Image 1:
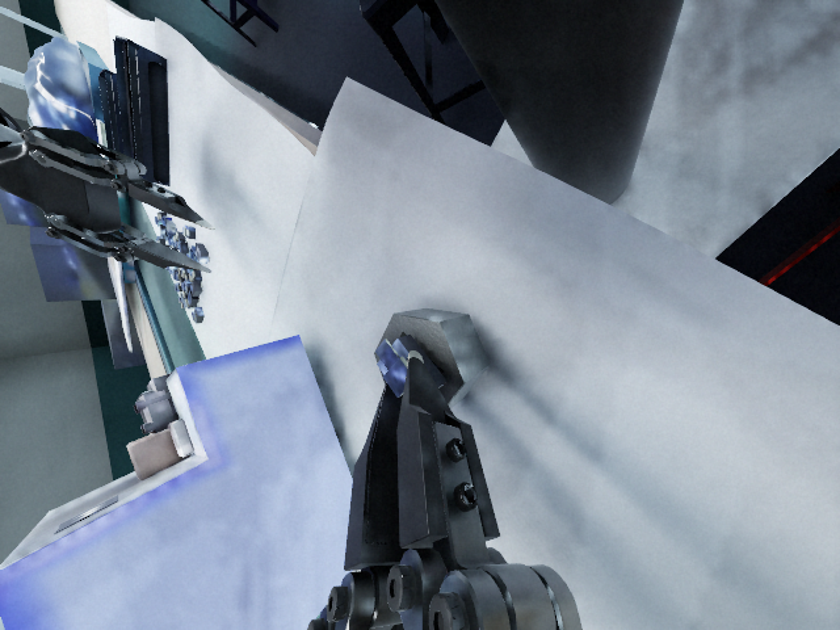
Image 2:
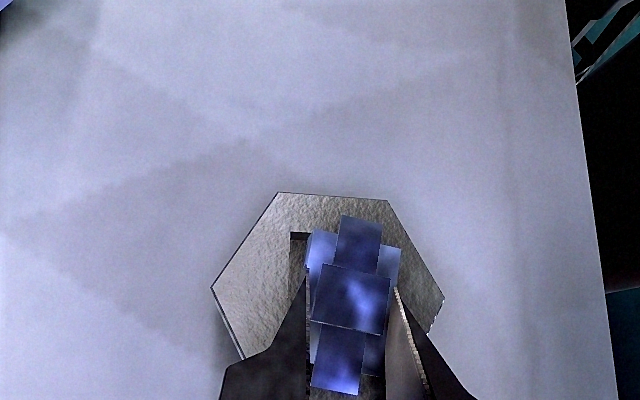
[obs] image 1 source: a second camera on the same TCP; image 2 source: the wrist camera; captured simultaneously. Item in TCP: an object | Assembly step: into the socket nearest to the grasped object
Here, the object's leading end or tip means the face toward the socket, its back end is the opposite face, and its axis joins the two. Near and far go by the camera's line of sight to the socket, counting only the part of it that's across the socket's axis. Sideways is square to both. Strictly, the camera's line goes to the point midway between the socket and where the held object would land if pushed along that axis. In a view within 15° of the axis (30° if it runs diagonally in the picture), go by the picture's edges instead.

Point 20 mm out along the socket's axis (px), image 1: [381, 380]
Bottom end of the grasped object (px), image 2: [338, 304]

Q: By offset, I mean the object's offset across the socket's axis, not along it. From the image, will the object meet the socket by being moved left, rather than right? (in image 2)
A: Yes

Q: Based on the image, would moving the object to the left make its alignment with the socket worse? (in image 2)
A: No
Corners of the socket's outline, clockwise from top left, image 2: [290, 231], [375, 236], [377, 357], [284, 355]

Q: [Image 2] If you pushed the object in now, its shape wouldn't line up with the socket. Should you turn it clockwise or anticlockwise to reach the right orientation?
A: Turn it anticlockwise.

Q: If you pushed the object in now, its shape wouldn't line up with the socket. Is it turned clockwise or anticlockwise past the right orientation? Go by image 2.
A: It's turned clockwise past it.
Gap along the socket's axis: 1.2 mm
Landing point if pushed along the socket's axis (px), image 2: [337, 305]

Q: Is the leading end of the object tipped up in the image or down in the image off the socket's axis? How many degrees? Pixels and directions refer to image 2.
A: 1.5 degrees up
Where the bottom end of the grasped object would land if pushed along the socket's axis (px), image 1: [417, 368]
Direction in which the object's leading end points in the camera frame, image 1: [0.57, -0.12, 0.81]
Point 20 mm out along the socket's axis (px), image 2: [353, 277]
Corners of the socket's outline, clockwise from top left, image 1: [402, 331], [444, 371], [423, 401], [386, 361]
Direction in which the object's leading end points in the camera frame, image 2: [-0.18, 0.30, 0.94]
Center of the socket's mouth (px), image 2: [332, 292]
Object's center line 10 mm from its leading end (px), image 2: [349, 300]

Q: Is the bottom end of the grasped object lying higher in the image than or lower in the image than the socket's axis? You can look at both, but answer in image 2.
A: Lower

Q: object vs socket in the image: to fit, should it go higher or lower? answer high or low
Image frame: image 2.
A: high
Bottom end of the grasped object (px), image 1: [416, 369]
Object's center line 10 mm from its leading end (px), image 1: [402, 376]
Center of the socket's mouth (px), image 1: [412, 366]
